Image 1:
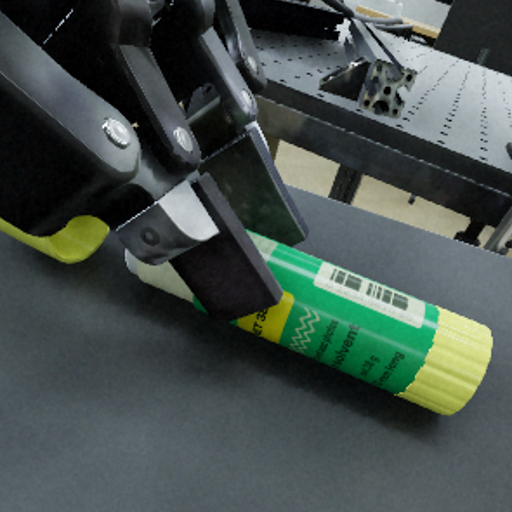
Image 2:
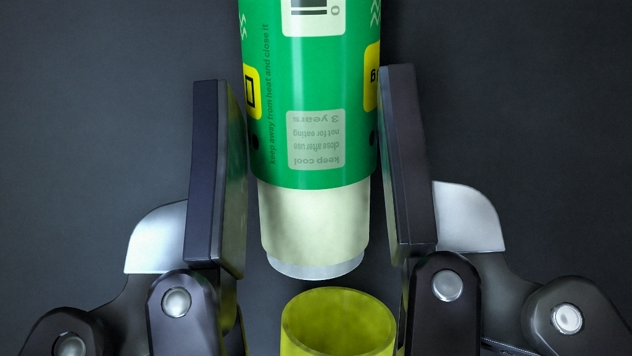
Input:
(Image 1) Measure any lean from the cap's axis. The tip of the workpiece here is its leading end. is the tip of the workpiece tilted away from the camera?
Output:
no
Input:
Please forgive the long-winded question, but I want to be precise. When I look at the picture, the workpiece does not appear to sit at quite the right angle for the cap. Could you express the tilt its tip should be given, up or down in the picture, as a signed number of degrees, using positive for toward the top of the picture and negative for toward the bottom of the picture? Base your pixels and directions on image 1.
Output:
+3°
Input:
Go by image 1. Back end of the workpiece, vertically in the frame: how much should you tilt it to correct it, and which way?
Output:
3°, down
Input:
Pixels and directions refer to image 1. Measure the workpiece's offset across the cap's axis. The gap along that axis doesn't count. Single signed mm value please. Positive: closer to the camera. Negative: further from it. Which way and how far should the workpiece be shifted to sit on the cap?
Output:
6.8
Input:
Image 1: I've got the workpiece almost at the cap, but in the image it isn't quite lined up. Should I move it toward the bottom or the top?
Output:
bottom
